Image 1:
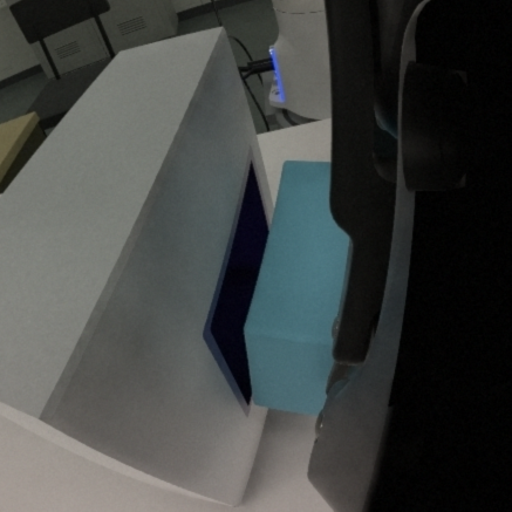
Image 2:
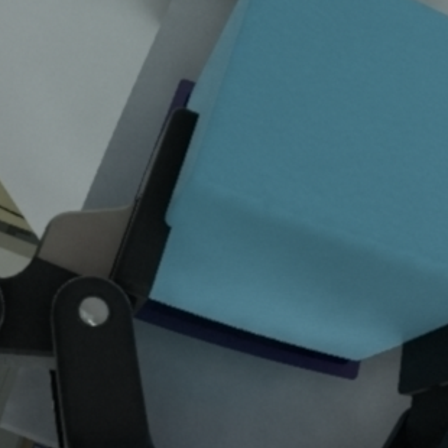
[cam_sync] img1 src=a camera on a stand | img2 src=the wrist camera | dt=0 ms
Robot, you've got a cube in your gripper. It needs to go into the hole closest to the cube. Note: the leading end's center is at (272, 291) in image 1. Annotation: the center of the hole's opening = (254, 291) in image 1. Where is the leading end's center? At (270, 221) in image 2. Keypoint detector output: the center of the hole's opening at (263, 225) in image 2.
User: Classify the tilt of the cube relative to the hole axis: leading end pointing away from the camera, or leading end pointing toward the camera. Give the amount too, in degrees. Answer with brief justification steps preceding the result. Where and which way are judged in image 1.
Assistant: If it were straight, the cube would be seen about 80° from end-on
It's seen about 83° from end-on
Its tail end leans 83 - 80 = 3° away from the camera, so its leading end points toward the camera
Answer: Toward, 3 degrees

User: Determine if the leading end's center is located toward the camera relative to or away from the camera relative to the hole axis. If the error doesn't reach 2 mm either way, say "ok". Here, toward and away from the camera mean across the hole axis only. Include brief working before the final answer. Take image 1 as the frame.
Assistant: Image 1: leading end at (272, 291), hole at (254, 291)
Image 2: leading end at (270, 221), hole at (263, 225)
Let g be the gap along the axis, d the offset away from image 1's camera, and s the offset downward in image 1
s ≈ -0.1 mm
In image 1 it looks 5.8 mm out along the axis: 0.97 g + 0.23 d = 5.8
In image 2 it looks 0.5 mm across the axis (right is positive): -0.87 d + 0.49 s = 0.5
Solving: g = 6.1 mm, d = -0.6 mm
Answer: ok

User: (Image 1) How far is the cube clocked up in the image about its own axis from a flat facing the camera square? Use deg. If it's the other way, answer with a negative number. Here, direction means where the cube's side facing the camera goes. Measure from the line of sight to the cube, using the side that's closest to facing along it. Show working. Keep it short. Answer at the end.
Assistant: Across its leading end, its midline runs from (248, 377) to (286, 222)
Square to the camera, that would run from (254, 381) to (283, 200)
So it's rolled about 32° up in the image
Answer: 32
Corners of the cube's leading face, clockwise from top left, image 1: (283, 158), (287, 270), (252, 405), (241, 330)
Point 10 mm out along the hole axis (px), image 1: (284, 291)
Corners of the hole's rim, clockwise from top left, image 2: (188, 90), (383, 162), (347, 366), (113, 296)
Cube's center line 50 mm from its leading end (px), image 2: (366, 124)
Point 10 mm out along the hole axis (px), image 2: (274, 214)
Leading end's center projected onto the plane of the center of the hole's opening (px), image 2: (263, 227)
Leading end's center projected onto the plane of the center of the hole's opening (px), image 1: (254, 290)
